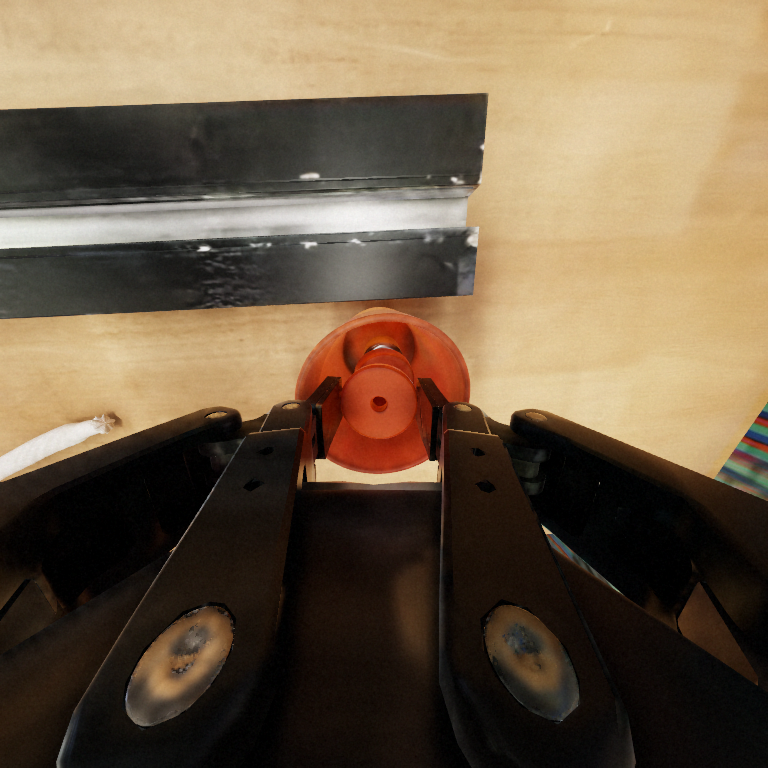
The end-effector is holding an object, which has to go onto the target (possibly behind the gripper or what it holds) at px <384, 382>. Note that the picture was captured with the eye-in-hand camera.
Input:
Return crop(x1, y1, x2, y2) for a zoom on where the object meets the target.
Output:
crop(310, 320, 450, 460)
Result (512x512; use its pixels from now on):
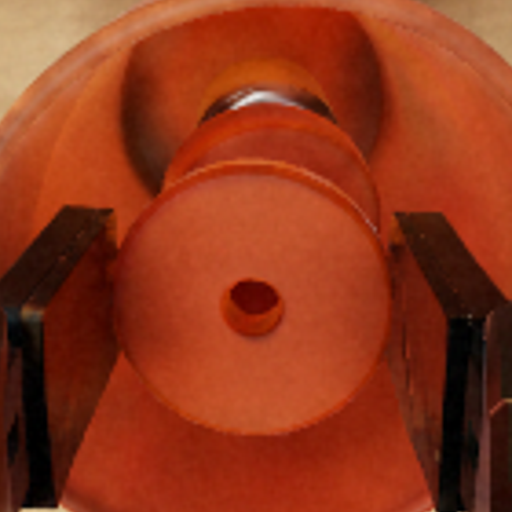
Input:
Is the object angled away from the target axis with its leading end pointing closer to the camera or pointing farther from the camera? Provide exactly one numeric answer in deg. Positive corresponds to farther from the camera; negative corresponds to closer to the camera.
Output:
7.5
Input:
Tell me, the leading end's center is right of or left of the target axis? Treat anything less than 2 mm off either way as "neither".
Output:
Left
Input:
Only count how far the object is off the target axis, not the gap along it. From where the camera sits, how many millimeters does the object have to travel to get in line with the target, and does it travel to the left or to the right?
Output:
3.6 mm, to the right
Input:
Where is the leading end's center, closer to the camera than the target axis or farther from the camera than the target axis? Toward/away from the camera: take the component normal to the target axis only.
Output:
Closer
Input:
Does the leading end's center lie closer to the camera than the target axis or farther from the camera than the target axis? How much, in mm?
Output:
2.4 mm closer
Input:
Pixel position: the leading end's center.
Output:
[255, 288]
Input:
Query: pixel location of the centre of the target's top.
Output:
[273, 227]
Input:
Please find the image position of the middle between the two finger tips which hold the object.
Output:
[253, 277]
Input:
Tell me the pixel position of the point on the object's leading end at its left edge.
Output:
[122, 300]
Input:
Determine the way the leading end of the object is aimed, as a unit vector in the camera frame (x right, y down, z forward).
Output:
[0.00, -0.28, 0.96]
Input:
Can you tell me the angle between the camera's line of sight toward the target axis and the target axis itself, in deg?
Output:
23.0
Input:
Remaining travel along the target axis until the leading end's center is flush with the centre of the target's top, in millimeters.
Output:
26.7 mm
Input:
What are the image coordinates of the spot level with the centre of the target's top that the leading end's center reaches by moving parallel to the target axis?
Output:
[250, 216]
